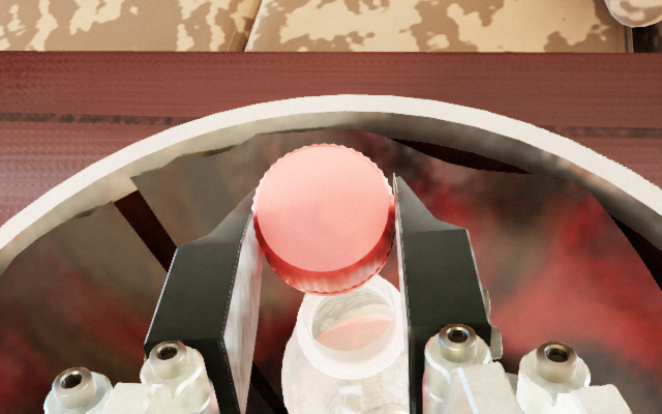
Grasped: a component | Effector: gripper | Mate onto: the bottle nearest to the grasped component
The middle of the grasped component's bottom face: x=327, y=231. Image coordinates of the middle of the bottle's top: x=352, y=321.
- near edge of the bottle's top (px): x=367, y=375
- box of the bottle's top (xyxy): [296, 270, 409, 377]
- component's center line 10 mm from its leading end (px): x=324, y=218
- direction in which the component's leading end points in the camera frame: [0.06, 0.32, 0.95]
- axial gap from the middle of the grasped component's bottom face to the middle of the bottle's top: 45 mm
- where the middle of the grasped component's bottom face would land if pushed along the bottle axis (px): x=350, y=309
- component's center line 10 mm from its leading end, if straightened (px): x=321, y=208

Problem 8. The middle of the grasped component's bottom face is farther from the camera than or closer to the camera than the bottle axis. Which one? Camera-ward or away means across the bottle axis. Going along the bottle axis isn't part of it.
farther

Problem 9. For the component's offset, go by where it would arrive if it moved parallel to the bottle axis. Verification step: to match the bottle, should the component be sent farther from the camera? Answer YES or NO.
NO

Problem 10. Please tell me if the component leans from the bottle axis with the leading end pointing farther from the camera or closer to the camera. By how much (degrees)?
14.9° farther

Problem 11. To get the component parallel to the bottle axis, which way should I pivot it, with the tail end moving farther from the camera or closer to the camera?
farther

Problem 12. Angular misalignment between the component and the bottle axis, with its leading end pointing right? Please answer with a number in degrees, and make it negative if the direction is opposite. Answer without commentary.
-1.0
